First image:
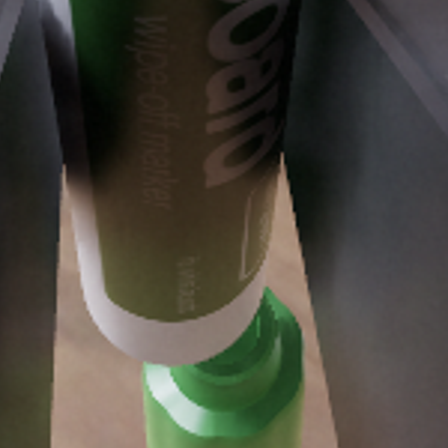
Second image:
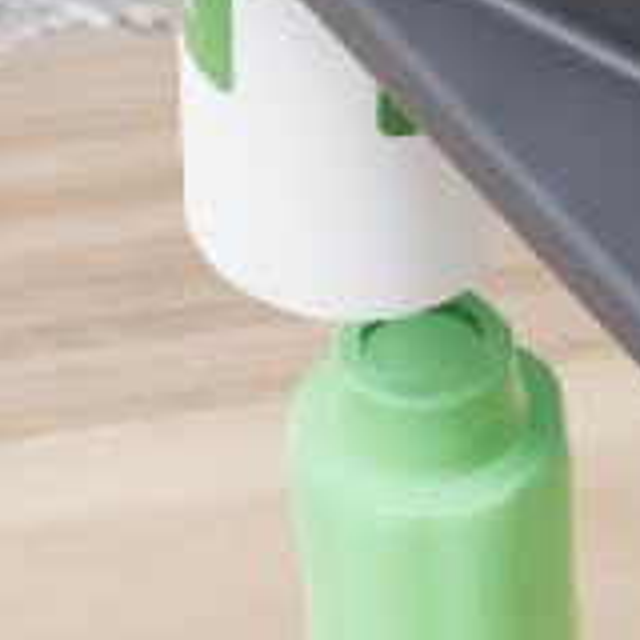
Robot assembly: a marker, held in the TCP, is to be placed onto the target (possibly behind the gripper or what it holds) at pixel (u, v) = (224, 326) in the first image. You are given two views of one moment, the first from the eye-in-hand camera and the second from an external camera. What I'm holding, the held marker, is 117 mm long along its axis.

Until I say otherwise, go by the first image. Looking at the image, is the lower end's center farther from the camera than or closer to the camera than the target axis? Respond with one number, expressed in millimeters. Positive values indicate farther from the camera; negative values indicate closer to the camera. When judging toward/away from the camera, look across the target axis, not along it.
-0.1
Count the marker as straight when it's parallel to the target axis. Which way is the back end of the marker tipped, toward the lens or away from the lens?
Toward the lens
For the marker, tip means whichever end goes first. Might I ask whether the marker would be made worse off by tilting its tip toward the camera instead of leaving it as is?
No
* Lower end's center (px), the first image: (174, 269)
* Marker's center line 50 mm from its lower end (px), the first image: (171, 38)
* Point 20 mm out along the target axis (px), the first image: (224, 236)
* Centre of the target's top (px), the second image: (421, 338)
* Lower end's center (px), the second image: (350, 209)
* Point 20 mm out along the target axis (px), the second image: (399, 75)
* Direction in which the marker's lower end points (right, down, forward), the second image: [-0.20, 0.62, 0.76]
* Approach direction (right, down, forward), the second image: [-0.10, 0.66, 0.74]
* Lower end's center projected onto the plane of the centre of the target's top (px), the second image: (369, 385)
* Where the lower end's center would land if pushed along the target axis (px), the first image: (177, 329)
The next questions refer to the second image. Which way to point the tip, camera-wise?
Toward the camera.
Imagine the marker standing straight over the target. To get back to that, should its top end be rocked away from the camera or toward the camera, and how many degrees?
Away from the camera, 3.7 degrees.
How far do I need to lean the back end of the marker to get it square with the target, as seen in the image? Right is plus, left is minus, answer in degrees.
-5.0°
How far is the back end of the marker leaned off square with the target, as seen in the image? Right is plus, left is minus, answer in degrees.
5.0°
